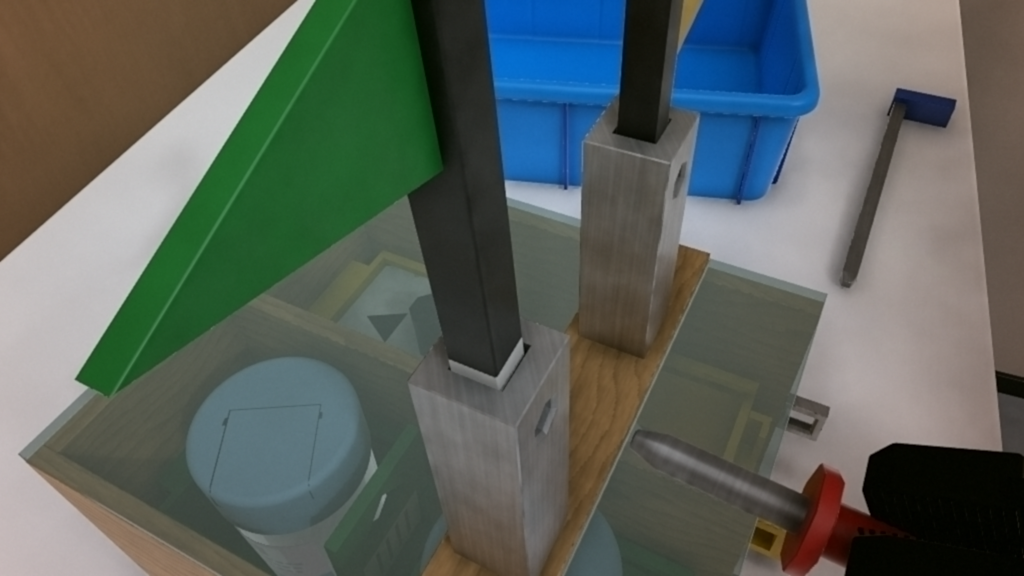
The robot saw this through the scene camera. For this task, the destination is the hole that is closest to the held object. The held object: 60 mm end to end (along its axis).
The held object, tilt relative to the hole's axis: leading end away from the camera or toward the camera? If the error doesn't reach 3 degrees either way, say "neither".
Toward
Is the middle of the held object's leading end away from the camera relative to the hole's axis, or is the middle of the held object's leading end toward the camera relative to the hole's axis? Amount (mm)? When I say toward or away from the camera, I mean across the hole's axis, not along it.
4.3 mm toward
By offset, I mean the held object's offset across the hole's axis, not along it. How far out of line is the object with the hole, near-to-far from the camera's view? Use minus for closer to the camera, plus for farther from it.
-4.3 mm
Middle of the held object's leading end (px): [632, 438]
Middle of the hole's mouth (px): [545, 419]
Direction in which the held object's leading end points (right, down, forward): [-0.89, -0.37, 0.28]
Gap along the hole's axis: 15.5 mm
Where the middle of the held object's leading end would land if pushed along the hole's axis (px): [545, 402]
